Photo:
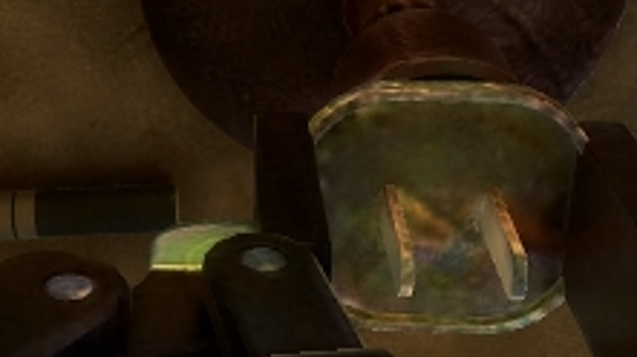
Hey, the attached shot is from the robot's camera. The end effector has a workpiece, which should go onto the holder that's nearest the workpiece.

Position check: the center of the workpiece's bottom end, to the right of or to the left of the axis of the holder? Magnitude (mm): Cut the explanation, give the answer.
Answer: 2.1 mm left

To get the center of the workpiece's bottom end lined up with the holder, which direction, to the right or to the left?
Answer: right

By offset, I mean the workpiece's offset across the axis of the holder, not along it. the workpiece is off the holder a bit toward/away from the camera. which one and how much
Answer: away, 1.6 mm

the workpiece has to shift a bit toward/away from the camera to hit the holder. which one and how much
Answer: toward, 1.6 mm
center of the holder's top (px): (442, 165)
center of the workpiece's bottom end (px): (437, 203)
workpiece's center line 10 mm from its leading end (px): (450, 243)
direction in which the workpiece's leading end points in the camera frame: [0.07, -0.34, 0.94]
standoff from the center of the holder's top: 6.6 mm
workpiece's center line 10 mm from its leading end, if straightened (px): (448, 242)
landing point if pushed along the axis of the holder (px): (430, 179)
